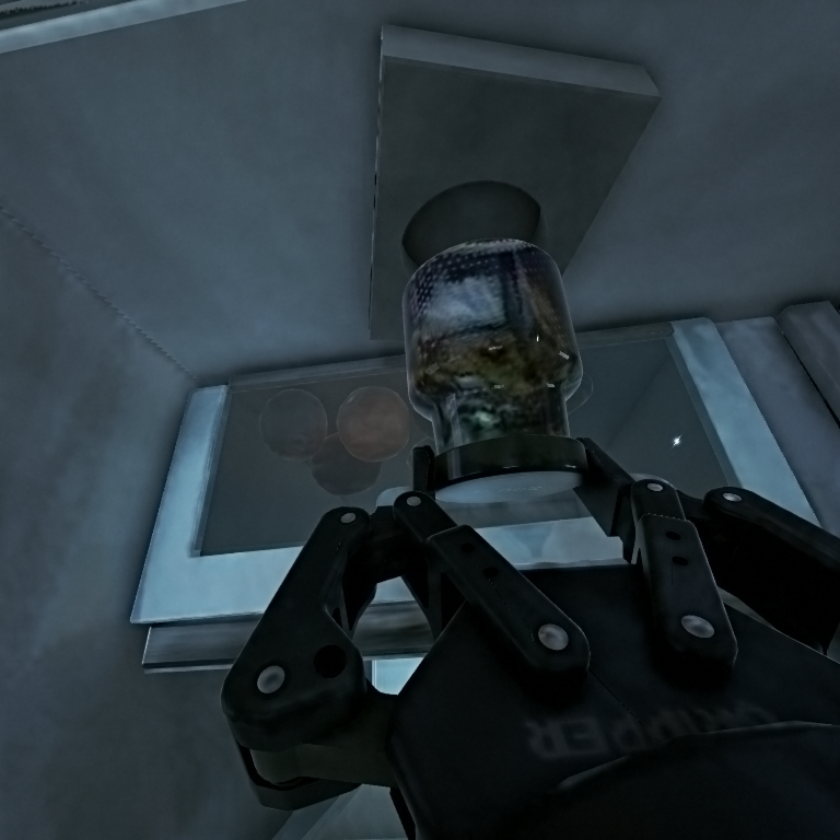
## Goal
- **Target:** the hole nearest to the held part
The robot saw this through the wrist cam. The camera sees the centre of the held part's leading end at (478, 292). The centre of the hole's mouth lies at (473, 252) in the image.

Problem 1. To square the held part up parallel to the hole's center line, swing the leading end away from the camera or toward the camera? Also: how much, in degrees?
Away, 7°
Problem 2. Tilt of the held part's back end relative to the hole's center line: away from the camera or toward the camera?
Away
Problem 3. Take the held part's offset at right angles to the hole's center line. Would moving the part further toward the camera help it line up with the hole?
No
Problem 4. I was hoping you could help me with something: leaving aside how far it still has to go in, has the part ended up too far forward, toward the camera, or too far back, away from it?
forward
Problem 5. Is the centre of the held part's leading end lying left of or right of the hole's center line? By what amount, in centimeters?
Left, 0.04 cm
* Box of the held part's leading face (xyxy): [404, 235, 555, 333]
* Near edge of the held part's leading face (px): (469, 238)
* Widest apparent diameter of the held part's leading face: 152 px
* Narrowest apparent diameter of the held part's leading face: 94 px
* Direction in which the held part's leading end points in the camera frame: [-0.07, -0.93, 0.36]
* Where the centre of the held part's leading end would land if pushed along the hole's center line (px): (471, 245)
